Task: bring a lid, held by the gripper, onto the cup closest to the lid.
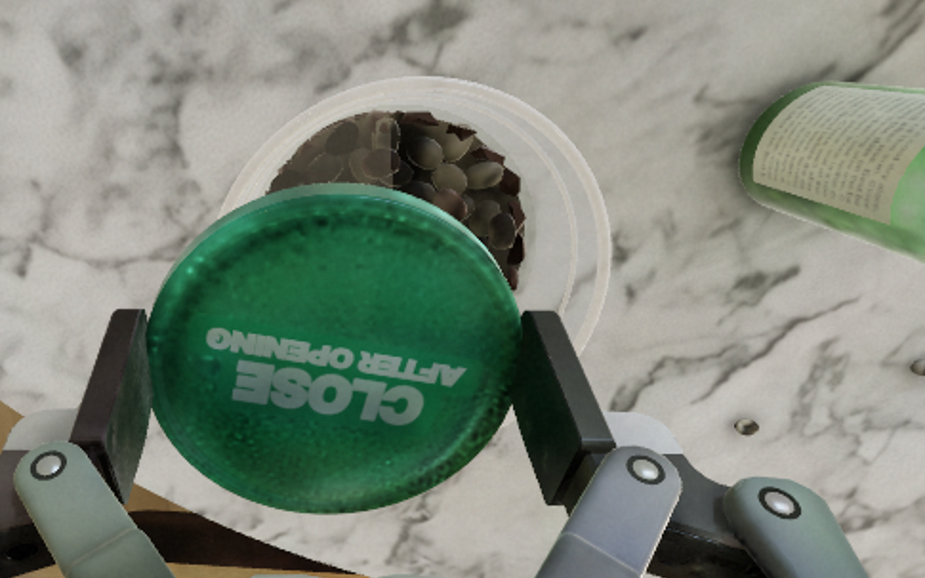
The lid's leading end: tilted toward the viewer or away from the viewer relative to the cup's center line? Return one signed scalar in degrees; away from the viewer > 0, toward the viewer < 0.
-6

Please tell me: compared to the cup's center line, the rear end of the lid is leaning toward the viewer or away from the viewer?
away

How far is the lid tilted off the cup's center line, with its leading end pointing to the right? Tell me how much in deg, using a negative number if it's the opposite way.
1

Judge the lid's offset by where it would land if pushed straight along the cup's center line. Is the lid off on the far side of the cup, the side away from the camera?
Yes

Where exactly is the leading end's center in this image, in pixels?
(330, 363)

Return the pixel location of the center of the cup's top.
(406, 294)

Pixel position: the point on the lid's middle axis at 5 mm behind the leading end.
(331, 375)

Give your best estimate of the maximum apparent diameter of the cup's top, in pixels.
413 px

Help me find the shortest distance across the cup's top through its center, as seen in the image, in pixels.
372 px

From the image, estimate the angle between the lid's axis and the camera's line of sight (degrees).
33°

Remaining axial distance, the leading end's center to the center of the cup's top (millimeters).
11.1 mm

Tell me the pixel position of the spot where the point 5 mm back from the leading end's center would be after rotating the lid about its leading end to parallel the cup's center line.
(331, 373)

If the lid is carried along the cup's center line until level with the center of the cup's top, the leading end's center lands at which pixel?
(328, 343)

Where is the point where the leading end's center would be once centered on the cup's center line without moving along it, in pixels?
(413, 312)
